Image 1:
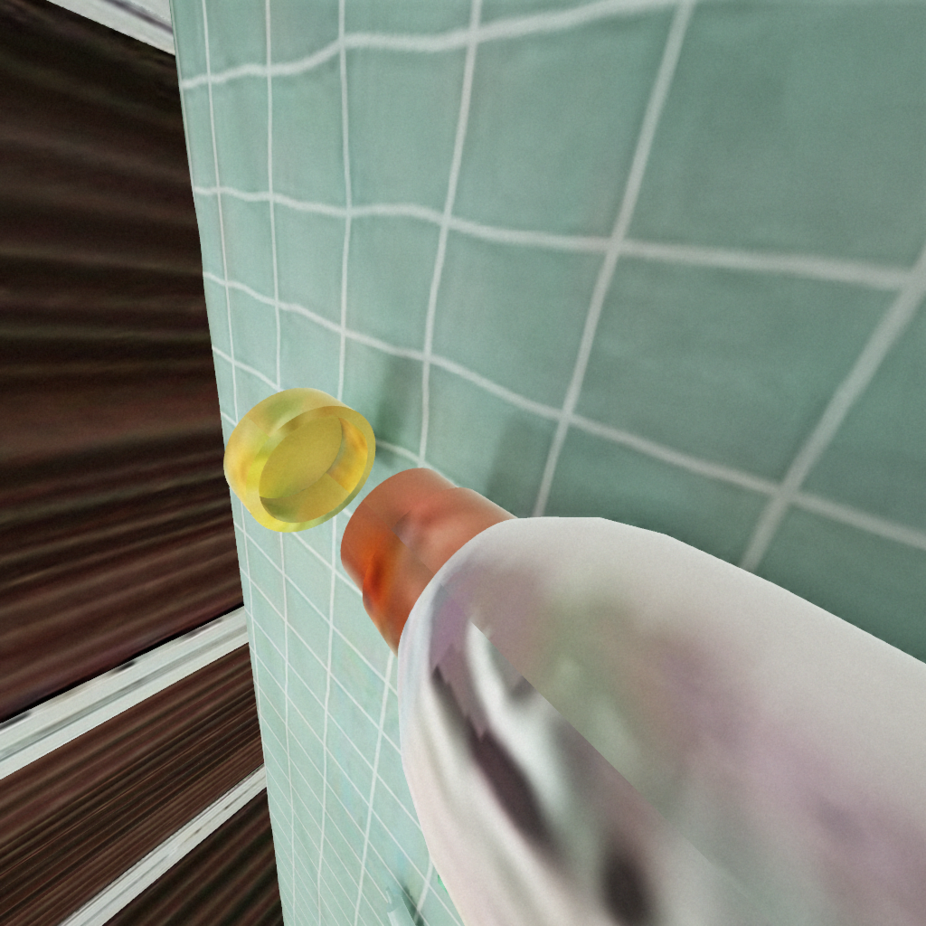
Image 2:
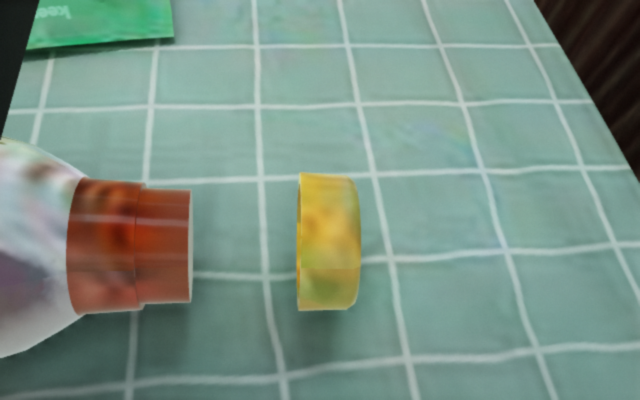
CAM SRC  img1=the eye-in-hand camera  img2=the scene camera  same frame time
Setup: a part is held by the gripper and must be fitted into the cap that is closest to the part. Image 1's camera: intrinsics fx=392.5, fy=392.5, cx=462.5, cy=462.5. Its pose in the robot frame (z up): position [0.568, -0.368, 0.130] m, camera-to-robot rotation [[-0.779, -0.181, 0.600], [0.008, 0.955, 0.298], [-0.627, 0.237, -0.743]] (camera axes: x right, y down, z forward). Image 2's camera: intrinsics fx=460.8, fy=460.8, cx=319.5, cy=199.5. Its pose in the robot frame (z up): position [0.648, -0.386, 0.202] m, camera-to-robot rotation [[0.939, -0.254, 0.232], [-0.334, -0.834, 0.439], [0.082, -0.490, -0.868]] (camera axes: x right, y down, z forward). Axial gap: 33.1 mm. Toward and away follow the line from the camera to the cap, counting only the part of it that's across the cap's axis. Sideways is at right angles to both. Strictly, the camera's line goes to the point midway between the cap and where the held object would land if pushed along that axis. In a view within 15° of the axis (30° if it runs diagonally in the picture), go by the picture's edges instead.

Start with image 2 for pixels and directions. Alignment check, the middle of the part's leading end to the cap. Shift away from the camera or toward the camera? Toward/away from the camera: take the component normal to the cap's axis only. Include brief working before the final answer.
Image 2: leading end at [192, 245], cap at [299, 240]
Image 1: leading end at [400, 526], cap at [318, 471]
Let g be the gap along the axis, d the offset away from image 2's camera, and s the offset downward in image 2
s ≈ 1.6 mm
In image 2 it looks 33.2 mm out along the axis: 1.0 g + 0.05 d = 33.2
In image 1 it looks 24.8 mm out along the axis: 0.71 g + 0.64 d - 0.29 s = 24.8
Solving: g = 33.1 mm, d = 2.8 mm
Answer: Toward

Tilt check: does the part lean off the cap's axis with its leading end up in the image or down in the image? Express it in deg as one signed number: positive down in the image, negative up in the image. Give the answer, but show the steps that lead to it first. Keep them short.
Leading end at [192, 245]
30 mm back along its center line: [86, 247]
If it were straight, that would be at [91, 244]
The difference has a component of 2.0 px down in the image
At about 3.36 px/mm, that's 2.0 / 3.36 = 0.6 mm
Its tail end leans asin(0.6 / 30) = 1° that way, so its leading end points up in the image
Answer: -1

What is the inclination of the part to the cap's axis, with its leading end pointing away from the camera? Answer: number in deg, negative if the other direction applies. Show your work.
Leading end at [192, 245]
30 mm back along its center line: [86, 247]
If it were straight, that would be at [91, 244]
The difference has a component of 6.4 px toward the camera
At about 1.36 px/mm, that's 6.4 / 1.36 = 4.7 mm
Its tail end leans asin(4.7 / 30) = 9° that way, so its leading end points away from the camera
Answer: 9
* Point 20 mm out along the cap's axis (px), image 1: [359, 505]
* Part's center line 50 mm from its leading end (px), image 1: [553, 666]
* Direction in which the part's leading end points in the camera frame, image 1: [-0.67, -0.42, 0.62]
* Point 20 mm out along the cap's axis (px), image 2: [234, 240]
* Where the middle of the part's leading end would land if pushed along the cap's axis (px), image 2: [298, 245]
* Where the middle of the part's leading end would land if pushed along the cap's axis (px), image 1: [327, 467]

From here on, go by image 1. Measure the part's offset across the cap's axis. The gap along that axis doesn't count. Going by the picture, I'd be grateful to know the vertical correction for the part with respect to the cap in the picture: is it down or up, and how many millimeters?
Down, 2.5 mm

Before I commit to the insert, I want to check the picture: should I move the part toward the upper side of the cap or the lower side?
Move it toward the lower side in the picture.
